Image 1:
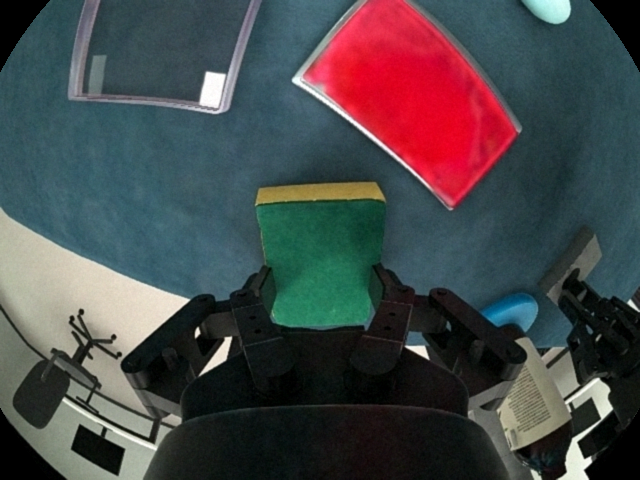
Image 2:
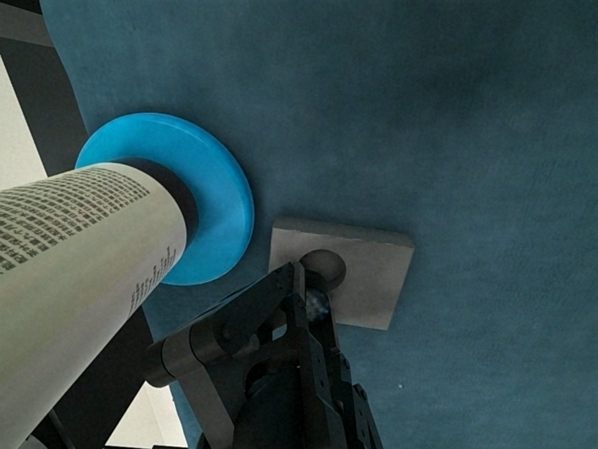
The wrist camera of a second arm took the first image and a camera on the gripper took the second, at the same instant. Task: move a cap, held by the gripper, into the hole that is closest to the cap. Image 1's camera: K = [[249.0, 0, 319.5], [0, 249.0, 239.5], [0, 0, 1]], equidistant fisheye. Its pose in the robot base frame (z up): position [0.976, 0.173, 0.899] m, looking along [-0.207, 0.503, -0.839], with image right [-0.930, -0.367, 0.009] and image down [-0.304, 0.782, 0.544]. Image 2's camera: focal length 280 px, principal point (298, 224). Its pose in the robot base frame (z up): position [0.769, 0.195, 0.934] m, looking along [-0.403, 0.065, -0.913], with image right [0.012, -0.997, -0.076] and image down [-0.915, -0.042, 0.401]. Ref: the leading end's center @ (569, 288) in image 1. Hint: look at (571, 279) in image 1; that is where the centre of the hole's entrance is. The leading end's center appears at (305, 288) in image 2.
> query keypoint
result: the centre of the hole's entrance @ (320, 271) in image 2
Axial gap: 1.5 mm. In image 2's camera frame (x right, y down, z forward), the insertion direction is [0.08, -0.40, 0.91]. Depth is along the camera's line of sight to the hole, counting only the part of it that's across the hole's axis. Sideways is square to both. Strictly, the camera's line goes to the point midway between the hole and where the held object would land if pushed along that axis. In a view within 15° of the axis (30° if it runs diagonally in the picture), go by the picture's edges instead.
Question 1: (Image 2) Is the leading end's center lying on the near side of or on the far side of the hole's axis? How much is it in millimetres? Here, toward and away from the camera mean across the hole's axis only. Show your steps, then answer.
Image 2: leading end at (305, 288), hole at (320, 271)
Image 1: leading end at (569, 288), hole at (571, 279)
Let g be the gap along the axis, d the offset away from image 2's camera, and s the offset to the right in image 2
s ≈ -9.4 mm
In image 2 it looks 11.0 mm out along the axis: 0.55 g + 0.84 d + 0.04 s = 11.0
In image 1 it looks 6.1 mm out along the axis: 0.93 g + 0.36 d - 0.02 s = 6.1
Solving: g = 1.5 mm, d = 12.6 mm
Answer: far side, 12.6 mm
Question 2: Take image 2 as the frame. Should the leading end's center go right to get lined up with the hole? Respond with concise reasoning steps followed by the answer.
Leading end at (305, 288), hole at (320, 271)
Gap along the axis ≈ 1.5 mm
Pushed straight in, it lands at (305, 286)
Its miss has a component of 14.5 px left
Scale that way ≈ 1.53 px/mm
Offset = 14.5 / 1.53 = 9.5 mm
Answer: yes
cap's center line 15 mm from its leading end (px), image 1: (576, 296)
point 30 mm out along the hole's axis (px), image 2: (320, 302)
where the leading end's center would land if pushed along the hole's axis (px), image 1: (568, 287)
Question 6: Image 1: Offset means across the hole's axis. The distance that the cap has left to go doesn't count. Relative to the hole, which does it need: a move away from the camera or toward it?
toward
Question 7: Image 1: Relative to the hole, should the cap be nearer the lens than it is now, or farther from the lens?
Nearer
